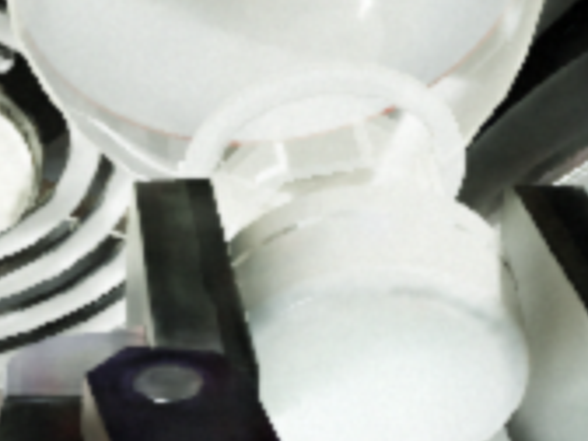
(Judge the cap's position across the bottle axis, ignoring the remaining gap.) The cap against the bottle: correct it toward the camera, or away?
away
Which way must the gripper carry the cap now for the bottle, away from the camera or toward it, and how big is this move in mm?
Away from the camera, 6 mm.
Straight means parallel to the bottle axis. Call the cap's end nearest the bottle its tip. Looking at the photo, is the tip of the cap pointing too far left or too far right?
It's pointing too far right.
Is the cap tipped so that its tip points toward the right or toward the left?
Its tip points toward the right.
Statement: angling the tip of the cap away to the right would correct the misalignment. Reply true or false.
false
